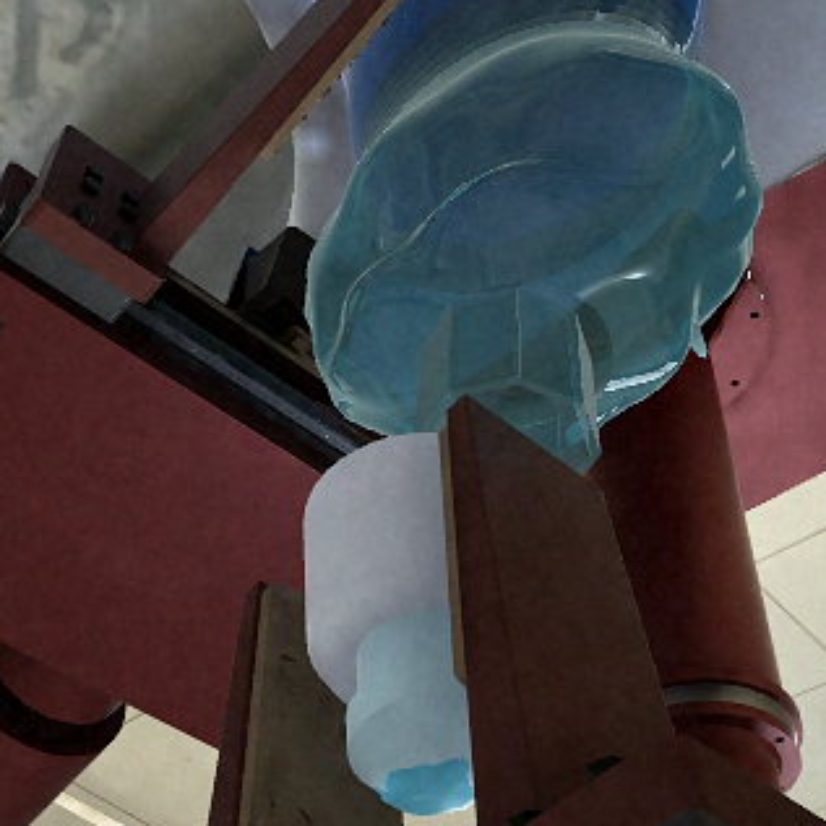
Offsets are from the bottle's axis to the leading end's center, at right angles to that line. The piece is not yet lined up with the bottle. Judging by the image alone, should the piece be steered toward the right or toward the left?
Toward the right

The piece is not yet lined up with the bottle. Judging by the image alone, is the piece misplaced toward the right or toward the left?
Toward the left

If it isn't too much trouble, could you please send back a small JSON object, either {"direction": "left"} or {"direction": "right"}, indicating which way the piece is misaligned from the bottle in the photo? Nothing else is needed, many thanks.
{"direction": "left"}

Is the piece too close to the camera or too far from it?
Too far

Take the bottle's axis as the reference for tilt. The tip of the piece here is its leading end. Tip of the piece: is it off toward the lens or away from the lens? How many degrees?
Away from the lens, 2°

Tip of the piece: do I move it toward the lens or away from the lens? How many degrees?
Toward the lens, 2°

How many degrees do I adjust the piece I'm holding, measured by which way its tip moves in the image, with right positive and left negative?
7°

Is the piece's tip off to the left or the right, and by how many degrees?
The left, 7°
